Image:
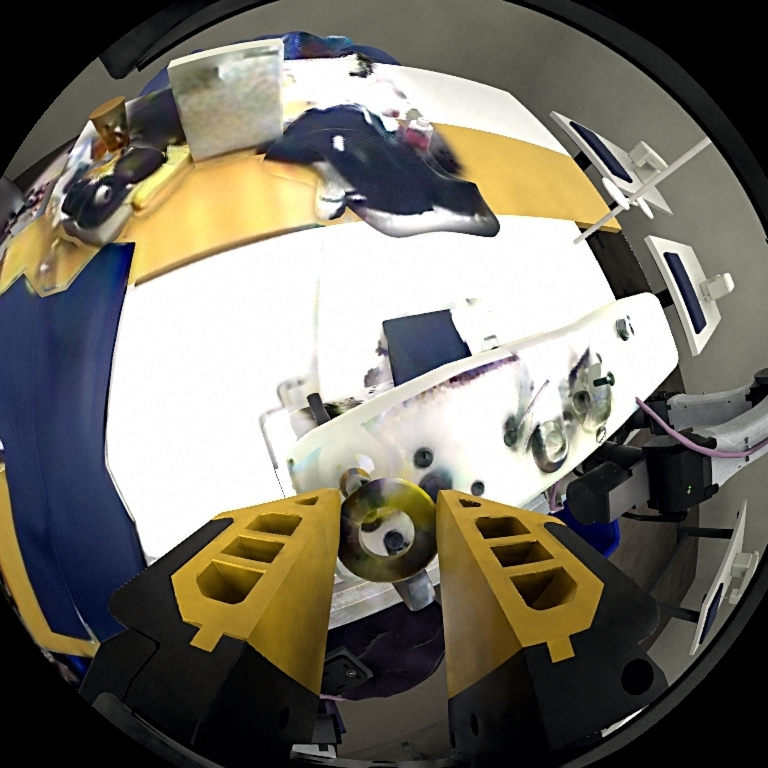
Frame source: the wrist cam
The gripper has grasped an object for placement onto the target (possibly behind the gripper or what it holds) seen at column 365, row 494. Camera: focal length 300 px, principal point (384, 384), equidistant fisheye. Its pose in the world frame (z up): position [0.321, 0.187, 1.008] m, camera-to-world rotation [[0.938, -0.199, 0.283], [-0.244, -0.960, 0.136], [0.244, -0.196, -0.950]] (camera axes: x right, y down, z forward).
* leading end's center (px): (386, 530)
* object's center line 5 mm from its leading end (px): (385, 533)
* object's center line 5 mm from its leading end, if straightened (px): (390, 534)
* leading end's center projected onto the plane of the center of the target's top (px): (375, 519)
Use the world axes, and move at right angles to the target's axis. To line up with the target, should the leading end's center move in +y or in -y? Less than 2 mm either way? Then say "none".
+y
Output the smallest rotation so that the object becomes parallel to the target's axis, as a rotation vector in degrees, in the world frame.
[7, 14, 0]
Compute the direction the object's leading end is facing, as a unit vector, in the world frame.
[0.25, -0.12, -0.96]
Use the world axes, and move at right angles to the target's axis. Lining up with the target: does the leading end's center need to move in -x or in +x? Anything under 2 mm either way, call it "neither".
neither
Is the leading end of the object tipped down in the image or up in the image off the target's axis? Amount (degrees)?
down, 3°
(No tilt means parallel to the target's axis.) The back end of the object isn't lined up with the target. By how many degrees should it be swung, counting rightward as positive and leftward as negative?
+16°
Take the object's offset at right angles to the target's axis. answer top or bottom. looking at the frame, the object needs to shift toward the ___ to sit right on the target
top
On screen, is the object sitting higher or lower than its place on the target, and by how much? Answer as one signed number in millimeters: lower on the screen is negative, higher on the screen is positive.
-10.1 mm
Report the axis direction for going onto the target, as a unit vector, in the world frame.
[0.00, 0.00, -1.00]
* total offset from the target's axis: 10.8 mm
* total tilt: 16°
